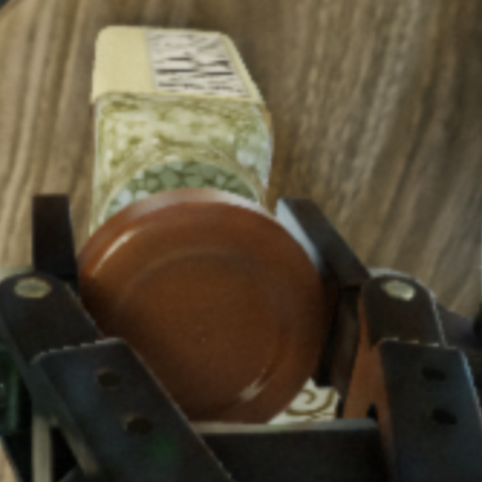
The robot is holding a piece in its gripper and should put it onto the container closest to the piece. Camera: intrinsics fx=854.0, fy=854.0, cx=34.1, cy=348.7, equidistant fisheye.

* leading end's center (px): (189, 310)
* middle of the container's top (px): (184, 238)
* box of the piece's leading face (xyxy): [63, 187, 310, 421]
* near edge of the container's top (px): (171, 156)
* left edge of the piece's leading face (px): (64, 332)
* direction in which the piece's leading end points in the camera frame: [0.01, -0.39, 0.92]
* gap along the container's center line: 29.1 mm
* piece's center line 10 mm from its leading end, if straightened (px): (193, 342)
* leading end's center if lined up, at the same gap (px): (194, 313)
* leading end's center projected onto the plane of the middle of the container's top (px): (179, 235)
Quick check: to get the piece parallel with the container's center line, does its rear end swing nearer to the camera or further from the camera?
further
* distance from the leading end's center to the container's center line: 1.2 mm
